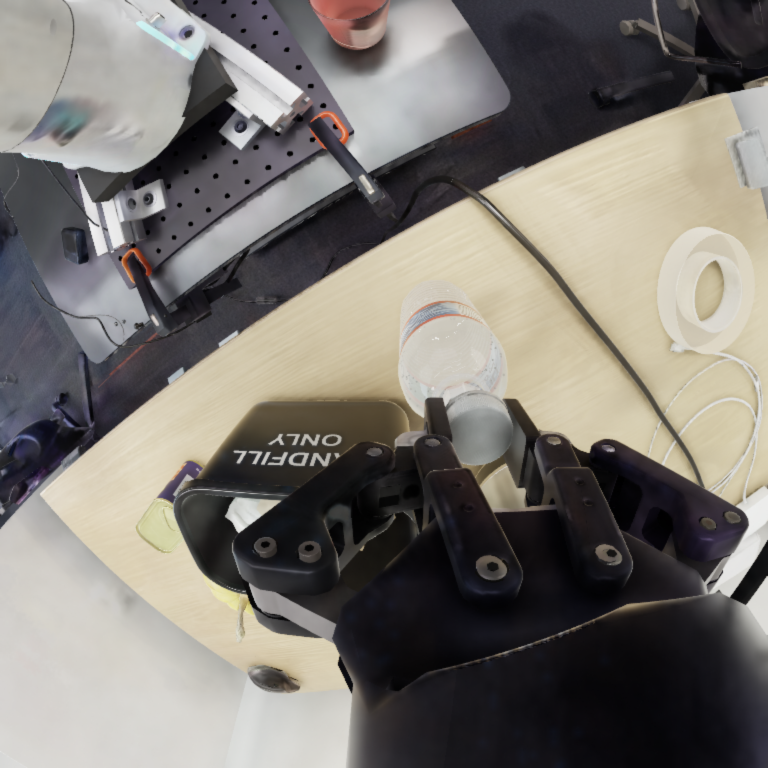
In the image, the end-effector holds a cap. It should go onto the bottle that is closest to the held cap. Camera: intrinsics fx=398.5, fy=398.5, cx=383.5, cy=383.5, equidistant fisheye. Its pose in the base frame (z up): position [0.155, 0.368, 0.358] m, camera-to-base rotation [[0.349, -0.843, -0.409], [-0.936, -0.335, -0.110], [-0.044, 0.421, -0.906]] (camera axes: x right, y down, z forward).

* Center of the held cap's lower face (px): (474,421)
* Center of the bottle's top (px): (464,411)
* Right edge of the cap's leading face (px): (508,411)
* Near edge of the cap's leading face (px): (465,391)
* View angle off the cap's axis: 32°
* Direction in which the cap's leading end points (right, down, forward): [0.04, -0.42, 0.91]
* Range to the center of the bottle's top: 19.2 cm
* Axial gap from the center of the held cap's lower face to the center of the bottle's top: 0.0281 m
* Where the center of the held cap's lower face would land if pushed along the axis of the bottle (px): (465,391)

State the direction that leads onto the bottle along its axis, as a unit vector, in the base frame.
[0.00, 0.00, -1.00]

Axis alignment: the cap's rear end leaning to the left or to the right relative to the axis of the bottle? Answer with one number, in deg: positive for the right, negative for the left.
0

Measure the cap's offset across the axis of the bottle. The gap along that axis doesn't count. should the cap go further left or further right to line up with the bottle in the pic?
further left

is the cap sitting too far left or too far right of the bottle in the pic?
too far right

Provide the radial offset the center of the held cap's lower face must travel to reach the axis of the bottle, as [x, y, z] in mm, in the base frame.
[-10.0, -4.5, 0.0]

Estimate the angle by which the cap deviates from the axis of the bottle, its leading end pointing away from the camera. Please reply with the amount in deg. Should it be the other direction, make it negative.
0

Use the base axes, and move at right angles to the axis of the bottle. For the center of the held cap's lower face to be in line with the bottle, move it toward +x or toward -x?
-x

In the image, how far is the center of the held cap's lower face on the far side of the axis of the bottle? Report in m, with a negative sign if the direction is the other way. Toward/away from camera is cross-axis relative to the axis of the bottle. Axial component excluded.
-0.0106

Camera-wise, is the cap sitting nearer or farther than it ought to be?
nearer
